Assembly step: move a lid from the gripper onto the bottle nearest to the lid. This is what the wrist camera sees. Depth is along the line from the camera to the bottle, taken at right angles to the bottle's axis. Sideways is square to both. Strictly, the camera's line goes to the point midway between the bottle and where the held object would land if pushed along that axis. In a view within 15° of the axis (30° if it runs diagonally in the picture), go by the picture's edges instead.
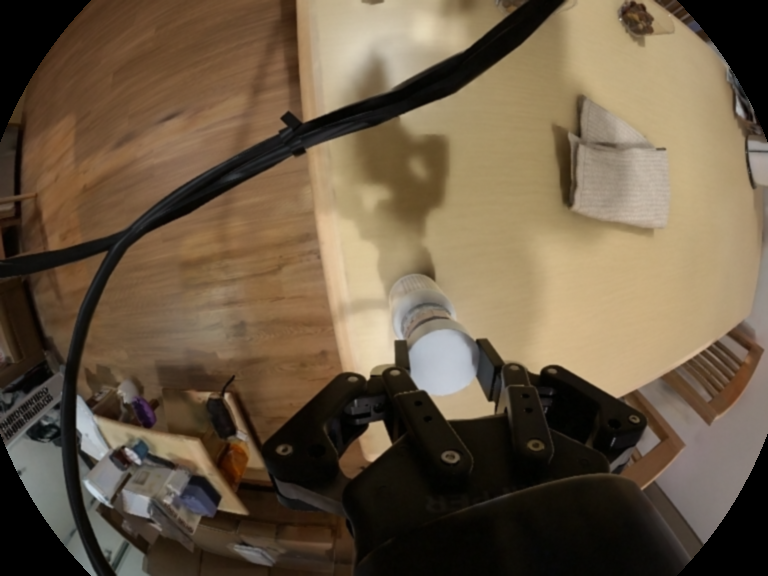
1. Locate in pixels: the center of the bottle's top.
x=435, y=342

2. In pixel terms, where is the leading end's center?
x=439, y=352

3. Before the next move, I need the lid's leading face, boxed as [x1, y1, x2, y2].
[404, 318, 474, 382]

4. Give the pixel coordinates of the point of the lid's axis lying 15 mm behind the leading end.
x=443, y=363

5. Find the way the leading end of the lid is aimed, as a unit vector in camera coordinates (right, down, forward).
[0.05, -0.22, 0.98]

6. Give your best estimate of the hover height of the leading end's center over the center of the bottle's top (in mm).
14 mm

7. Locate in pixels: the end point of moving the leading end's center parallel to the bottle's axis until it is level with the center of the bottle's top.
x=435, y=342

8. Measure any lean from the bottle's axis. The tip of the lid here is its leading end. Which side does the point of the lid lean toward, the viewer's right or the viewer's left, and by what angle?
The viewer's right, 3°

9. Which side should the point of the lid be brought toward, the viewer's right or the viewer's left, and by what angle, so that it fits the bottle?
The viewer's left, 3°

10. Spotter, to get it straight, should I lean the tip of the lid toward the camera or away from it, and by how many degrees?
Toward the camera, 5°

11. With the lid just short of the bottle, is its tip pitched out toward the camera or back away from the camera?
Back away from the camera
